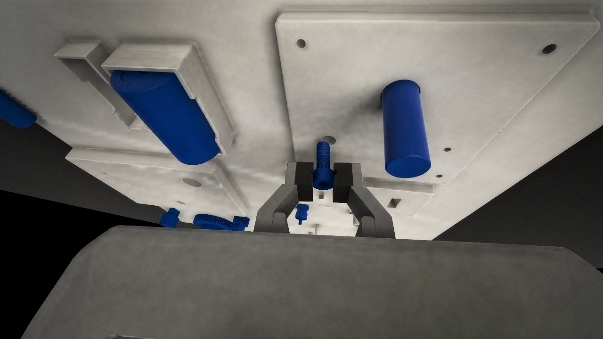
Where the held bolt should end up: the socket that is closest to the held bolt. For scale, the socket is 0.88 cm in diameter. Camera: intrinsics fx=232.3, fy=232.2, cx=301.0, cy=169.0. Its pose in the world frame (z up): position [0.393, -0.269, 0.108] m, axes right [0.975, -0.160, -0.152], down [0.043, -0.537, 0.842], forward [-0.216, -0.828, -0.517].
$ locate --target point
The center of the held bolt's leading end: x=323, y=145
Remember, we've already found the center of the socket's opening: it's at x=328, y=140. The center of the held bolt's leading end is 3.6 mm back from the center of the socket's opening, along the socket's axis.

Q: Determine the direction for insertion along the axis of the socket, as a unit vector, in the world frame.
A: [0.00, 0.00, -1.00]

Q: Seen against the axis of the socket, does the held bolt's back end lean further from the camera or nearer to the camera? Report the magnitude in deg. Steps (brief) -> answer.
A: If it were straight, the held bolt would be seen about 52° from end-on
It's seen about 51° from end-on
Its back end leans 52 - 51 = 1° nearer to the camera, so its leading end points further from the camera
Answer: Nearer, 1°

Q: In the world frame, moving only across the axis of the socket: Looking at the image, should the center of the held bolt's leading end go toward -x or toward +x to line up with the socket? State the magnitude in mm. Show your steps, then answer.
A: Move to the right ≈ 2.9 mm, along [0.99, -0.15, 0.00]
Move further from the camera ≈ -0.8 mm, along [-0.15, -0.99, 0.00]
x: 2.9 × 0.99 + -0.8 × -0.15 = 3.0 mm
Answer: +x, 3.0 mm

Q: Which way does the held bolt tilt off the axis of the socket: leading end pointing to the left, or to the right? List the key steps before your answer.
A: Leading end at x=323, y=145
20 mm back along its center line: x=323, y=172
If it were straight, that would be at x=319, y=172
The difference has a component of 3.6 px to the right
At about 1.74 px/mm, that's 3.6 / 1.74 = 2.1 mm
Its back end leans asin(2.1 / 20) = 6° that way, so its leading end points to the left
Answer: Left

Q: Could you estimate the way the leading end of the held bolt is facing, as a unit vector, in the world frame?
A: [-0.11, -0.01, -0.99]
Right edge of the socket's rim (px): x=335, y=141
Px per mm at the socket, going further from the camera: 1.0
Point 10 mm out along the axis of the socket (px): x=327, y=153
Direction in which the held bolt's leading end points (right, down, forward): [0.05, -0.84, 0.54]
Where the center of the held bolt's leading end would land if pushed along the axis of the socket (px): x=323, y=141
